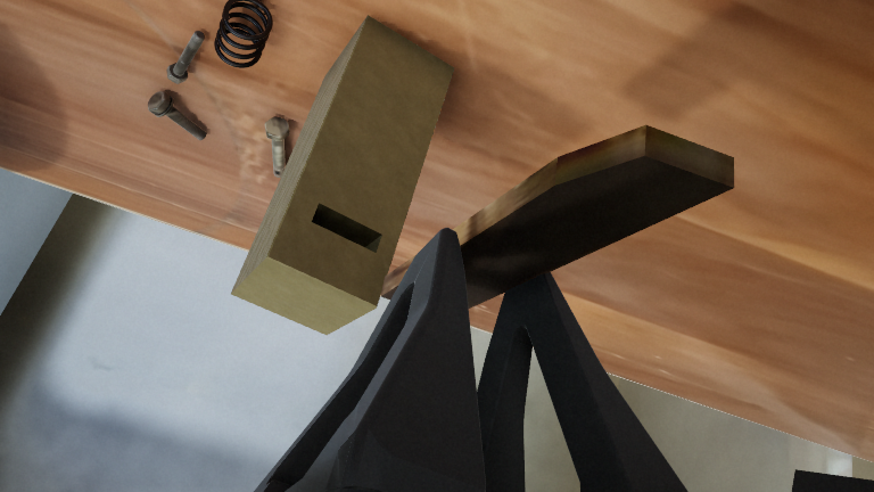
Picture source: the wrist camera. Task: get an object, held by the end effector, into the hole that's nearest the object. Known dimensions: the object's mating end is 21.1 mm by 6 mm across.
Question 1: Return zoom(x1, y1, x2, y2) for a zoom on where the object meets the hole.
zoom(180, 80, 580, 480)
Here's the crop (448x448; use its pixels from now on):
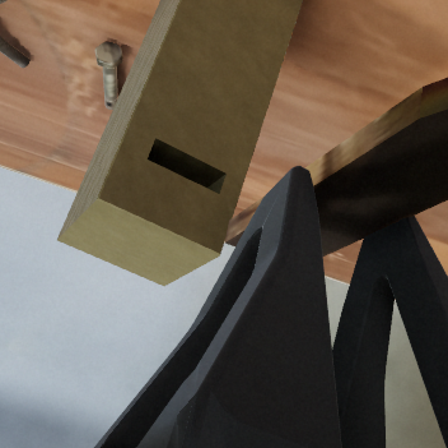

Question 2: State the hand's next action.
Roll the object 6° clockwise, as seen from its rear end. Move the object 14.0 mm left and 24.2 mm up in the image. Then guide it straight in.

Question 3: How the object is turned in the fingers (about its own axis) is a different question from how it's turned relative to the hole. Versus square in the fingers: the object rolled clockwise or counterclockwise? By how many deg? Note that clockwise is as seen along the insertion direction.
counterclockwise, 6°

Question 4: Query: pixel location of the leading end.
(263, 245)

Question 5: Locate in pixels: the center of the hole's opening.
(187, 166)

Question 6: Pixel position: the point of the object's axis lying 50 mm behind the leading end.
(376, 182)

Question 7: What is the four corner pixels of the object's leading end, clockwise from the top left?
(228, 220), (301, 246), (297, 268), (223, 243)

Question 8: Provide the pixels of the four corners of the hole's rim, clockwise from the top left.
(155, 138), (226, 173), (219, 194), (147, 159)

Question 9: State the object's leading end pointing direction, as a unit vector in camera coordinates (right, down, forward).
[-0.47, 0.31, 0.83]

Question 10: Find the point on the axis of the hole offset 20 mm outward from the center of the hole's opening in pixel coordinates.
(218, 140)

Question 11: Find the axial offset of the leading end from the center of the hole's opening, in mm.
17.7 mm

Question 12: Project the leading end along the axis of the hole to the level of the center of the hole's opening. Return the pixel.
(233, 260)
